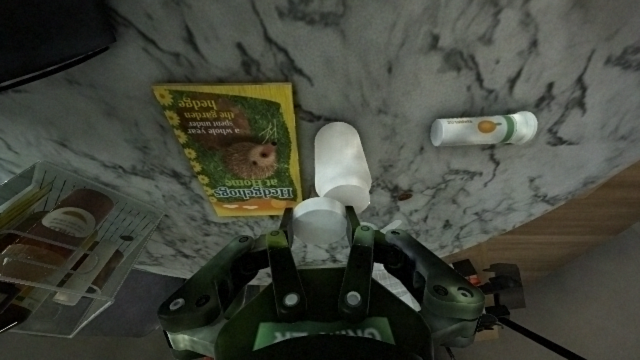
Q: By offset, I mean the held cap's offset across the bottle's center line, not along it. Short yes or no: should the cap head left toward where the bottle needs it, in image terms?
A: No

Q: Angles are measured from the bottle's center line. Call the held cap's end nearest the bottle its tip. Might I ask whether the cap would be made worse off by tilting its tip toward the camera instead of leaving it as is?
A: No

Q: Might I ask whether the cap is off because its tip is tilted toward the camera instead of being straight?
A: No

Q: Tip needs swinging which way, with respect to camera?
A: Toward the camera.

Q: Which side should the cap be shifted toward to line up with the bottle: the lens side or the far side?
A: the lens side

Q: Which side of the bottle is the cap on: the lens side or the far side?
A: the far side

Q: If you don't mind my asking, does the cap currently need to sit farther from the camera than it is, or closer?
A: closer
